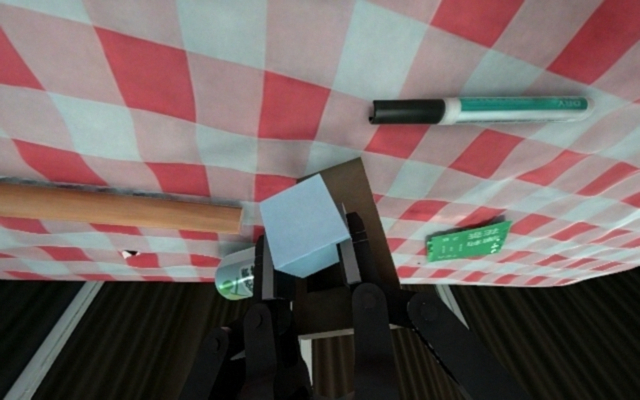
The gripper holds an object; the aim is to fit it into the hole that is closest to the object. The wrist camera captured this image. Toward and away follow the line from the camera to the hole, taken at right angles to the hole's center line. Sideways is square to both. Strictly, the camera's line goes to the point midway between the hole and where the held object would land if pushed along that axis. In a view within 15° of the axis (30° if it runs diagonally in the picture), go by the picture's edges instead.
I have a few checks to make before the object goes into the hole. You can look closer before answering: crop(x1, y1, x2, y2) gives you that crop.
crop(270, 170, 440, 340)
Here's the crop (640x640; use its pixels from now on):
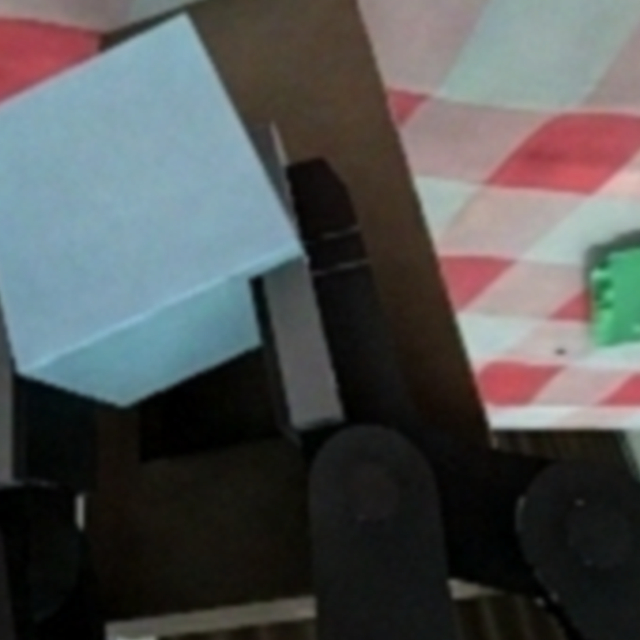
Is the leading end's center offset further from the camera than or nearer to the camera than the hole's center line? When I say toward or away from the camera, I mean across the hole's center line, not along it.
Further
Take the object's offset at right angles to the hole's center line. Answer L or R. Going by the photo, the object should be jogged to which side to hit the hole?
R
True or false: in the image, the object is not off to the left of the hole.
False
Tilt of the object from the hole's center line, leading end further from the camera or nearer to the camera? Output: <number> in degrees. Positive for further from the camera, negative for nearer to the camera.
14
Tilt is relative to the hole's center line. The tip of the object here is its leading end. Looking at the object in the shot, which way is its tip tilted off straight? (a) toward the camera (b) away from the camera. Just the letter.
b
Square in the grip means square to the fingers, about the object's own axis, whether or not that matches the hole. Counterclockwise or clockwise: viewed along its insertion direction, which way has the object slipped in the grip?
It has slipped counterclockwise in the grip.
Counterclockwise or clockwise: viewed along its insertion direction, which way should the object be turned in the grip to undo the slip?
It should be turned clockwise in the grip.
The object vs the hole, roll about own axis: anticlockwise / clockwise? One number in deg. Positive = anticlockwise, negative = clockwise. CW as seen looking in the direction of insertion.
14
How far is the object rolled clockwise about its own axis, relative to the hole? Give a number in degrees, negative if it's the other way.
-14
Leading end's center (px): (185, 256)
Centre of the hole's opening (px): (246, 313)
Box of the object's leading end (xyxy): [60, 122, 332, 409]
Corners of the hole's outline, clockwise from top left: (135, 237), (340, 181), (394, 415), (138, 465)
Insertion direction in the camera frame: [0.38, 0.60, 0.71]
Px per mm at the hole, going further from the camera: 5.5
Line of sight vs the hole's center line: 31°
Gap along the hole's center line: 8 mm
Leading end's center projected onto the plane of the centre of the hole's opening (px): (204, 279)
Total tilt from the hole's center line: 14°
